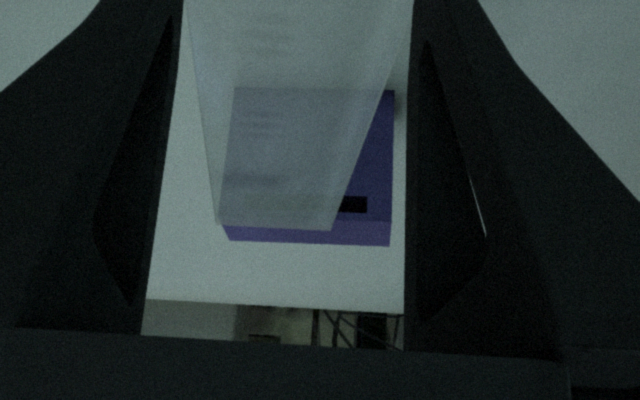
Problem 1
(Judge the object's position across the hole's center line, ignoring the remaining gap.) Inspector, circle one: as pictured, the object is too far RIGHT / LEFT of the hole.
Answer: Left
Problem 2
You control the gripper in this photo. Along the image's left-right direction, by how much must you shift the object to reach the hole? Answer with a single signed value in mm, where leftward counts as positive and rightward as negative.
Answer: -13.9 mm
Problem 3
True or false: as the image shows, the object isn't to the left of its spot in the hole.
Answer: False
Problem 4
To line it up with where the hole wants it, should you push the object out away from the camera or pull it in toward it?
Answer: Push out
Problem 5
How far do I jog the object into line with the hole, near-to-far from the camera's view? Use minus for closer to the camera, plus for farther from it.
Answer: +8.7 mm
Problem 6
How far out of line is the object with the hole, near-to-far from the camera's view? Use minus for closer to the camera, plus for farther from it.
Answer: -8.7 mm
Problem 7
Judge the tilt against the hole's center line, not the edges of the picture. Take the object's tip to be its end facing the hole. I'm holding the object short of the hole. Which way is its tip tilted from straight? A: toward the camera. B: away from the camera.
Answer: B
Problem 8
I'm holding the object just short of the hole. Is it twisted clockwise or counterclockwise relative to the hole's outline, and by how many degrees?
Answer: Counterclockwise, 2.2 degrees.
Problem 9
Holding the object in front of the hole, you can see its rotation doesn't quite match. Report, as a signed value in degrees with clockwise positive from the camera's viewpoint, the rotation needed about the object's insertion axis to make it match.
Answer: +2.2 degrees
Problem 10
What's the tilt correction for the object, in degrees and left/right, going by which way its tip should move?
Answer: 7.5° right
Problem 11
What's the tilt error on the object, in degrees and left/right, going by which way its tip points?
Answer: 7.5° left
